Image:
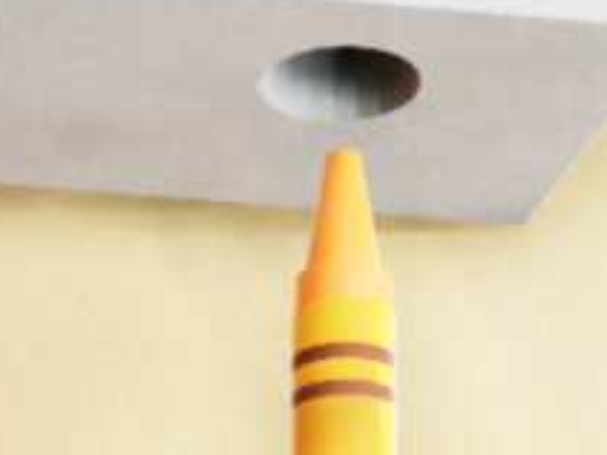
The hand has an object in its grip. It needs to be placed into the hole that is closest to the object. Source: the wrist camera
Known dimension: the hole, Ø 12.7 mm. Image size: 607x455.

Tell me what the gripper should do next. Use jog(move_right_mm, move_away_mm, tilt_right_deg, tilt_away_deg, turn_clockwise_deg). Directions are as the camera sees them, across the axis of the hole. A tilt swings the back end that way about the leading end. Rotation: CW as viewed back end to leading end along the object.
jog(-0.3, -1.6, -1, -1, 0)
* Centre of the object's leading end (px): (342, 151)
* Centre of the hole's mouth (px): (339, 85)
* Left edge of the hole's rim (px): (259, 87)
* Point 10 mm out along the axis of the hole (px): (338, 200)
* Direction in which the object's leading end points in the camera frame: [0.04, -0.97, 0.23]
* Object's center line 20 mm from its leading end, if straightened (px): (340, 386)
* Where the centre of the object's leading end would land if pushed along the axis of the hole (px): (343, 94)
